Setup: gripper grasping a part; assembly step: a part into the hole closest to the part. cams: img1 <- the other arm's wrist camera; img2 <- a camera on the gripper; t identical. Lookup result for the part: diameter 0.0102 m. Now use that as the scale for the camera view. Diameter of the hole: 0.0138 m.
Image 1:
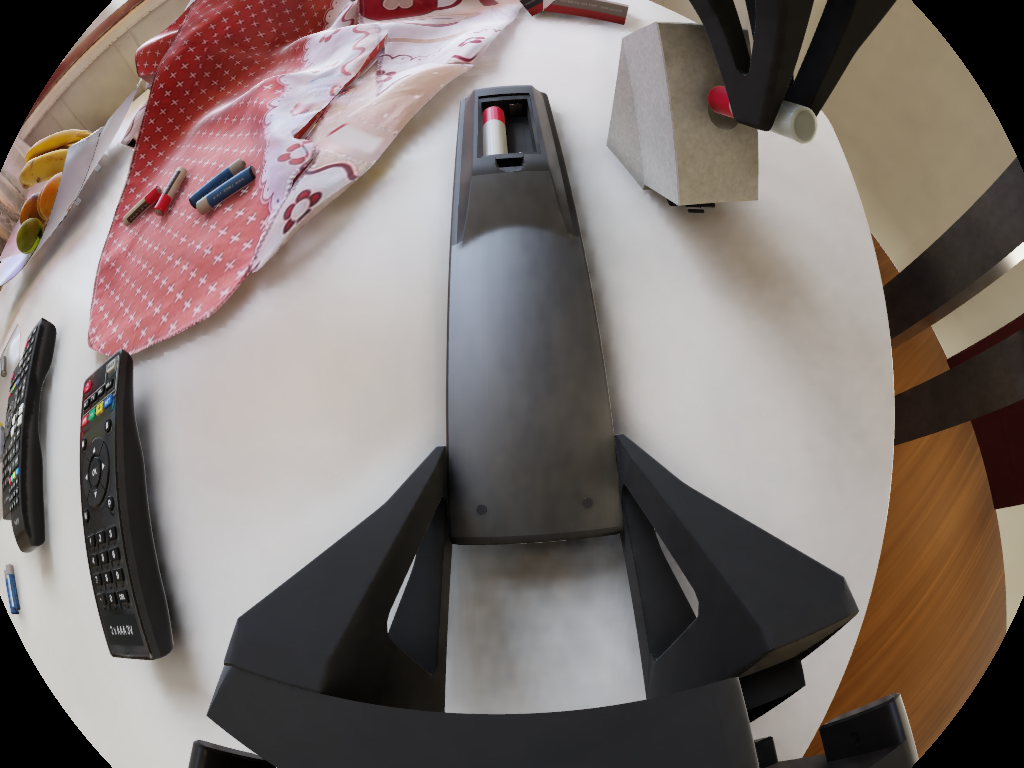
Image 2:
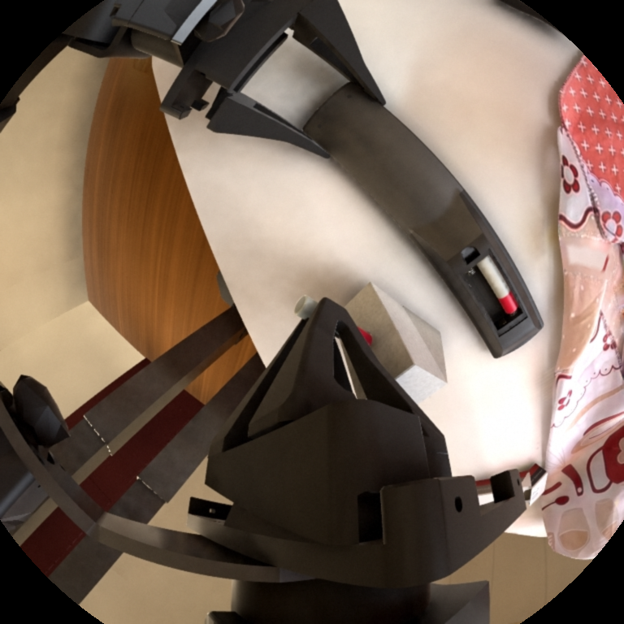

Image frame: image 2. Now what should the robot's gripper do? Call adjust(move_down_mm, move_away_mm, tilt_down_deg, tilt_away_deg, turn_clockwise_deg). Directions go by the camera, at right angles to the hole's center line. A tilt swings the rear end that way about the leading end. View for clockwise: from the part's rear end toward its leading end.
adjust(0.3, 5.3, 1, -6, 0)
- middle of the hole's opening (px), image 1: (724, 111)
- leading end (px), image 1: (718, 99)
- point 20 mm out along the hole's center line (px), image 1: (756, 116)
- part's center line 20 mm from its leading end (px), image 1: (752, 108)
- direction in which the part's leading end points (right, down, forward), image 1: [-0.08, -0.71, 0.70]
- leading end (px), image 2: (367, 343)
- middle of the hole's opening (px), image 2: (362, 341)
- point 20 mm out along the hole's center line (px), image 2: (336, 327)
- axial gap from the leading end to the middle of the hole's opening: 0.9 mm
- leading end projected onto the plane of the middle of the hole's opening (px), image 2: (368, 344)
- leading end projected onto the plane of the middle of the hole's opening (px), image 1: (716, 99)
